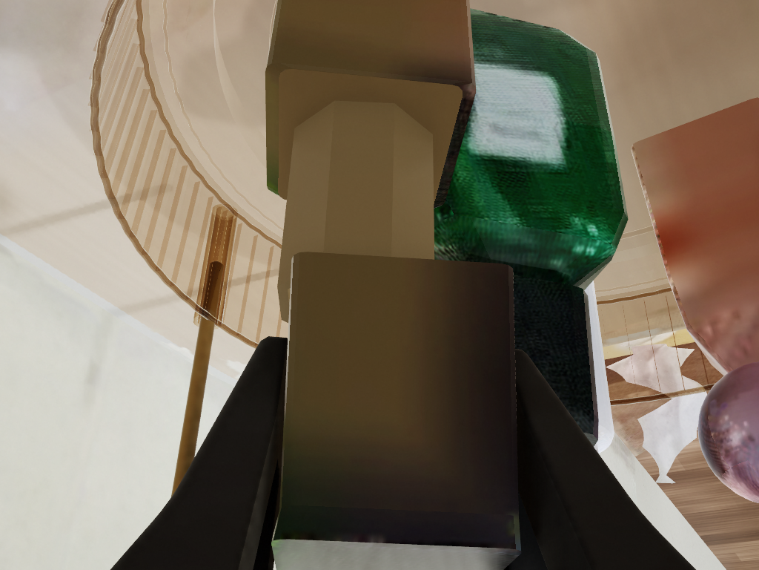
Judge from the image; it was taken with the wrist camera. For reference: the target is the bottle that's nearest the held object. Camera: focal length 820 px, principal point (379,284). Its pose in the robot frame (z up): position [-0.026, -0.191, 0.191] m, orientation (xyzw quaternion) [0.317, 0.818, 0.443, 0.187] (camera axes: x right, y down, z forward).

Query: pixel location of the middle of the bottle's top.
(355,306)
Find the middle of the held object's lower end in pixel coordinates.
(393,316)
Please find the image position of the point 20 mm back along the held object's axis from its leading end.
(390,457)
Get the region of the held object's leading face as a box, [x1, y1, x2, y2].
[291, 250, 516, 367]
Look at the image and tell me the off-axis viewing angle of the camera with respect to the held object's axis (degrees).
63
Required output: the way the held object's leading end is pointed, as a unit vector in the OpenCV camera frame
[0.03, -0.87, 0.49]
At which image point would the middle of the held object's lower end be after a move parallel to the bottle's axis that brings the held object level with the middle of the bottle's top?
(393,297)
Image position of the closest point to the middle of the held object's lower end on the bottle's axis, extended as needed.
(354,325)
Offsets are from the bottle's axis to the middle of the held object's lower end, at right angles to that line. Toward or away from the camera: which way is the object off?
Toward the camera
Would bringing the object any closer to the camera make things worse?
Yes
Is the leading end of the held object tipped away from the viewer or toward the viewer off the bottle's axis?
toward
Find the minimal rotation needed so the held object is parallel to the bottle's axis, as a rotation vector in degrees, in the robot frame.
[2, -2, 0]
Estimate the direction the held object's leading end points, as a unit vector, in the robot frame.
[-0.03, -0.04, -1.00]
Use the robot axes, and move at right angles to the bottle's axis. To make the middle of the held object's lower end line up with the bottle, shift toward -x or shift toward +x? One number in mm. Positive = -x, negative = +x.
-6
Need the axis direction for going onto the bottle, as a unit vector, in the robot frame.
[0.00, 0.00, -1.00]
